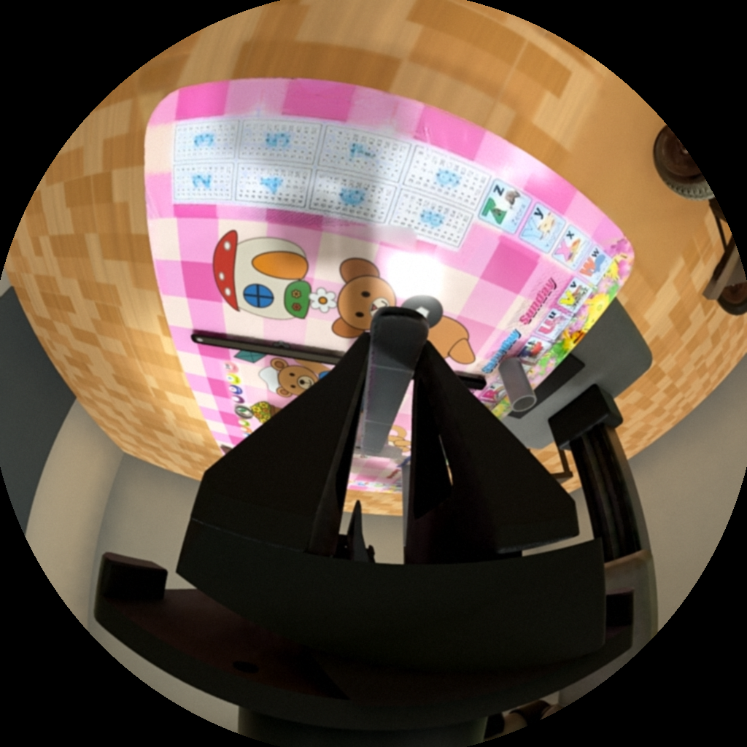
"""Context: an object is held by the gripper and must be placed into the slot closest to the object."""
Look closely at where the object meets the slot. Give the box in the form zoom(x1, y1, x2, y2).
zoom(330, 410, 430, 510)
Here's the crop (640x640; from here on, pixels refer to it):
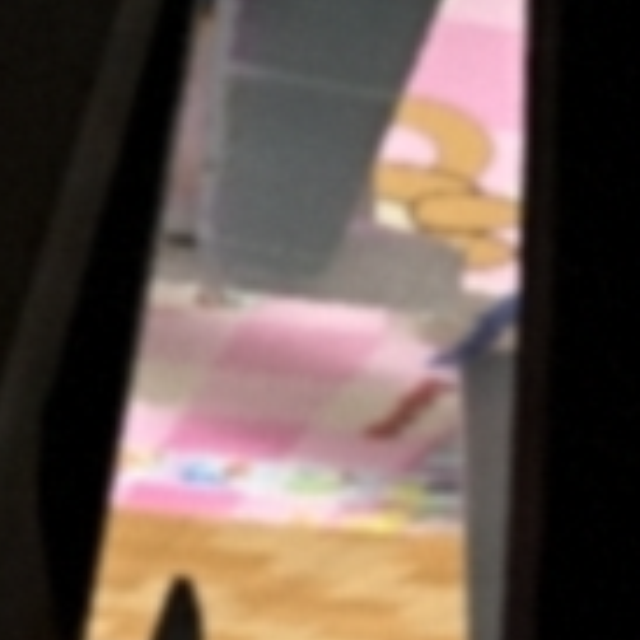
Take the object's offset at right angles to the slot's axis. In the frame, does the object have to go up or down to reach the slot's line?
It has to go up in the frame.
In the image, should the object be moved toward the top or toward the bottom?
Top
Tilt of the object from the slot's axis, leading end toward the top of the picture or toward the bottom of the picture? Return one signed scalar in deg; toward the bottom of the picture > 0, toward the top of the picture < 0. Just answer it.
+19
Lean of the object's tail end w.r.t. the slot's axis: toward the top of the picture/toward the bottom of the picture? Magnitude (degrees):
19° up
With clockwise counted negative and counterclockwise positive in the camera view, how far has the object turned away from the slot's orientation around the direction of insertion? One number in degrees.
-5°
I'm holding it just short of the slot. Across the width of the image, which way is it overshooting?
To the right.
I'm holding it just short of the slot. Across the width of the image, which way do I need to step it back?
To the left.
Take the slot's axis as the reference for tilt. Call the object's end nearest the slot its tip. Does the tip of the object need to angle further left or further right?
Further left
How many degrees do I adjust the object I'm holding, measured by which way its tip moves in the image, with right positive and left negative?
-8°
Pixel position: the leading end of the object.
(259, 264)
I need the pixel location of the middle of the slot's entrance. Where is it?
(228, 254)
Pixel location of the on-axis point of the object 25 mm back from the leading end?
(270, 220)
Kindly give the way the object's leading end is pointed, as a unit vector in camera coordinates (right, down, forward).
[-0.07, 0.50, 0.86]
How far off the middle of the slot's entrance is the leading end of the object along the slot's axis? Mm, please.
Hard to tell from nearly end-on: roughly 0 to 10 mm. A look from the side would help.
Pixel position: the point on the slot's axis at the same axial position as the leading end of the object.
(231, 255)
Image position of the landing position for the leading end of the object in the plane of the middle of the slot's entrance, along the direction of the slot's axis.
(257, 263)
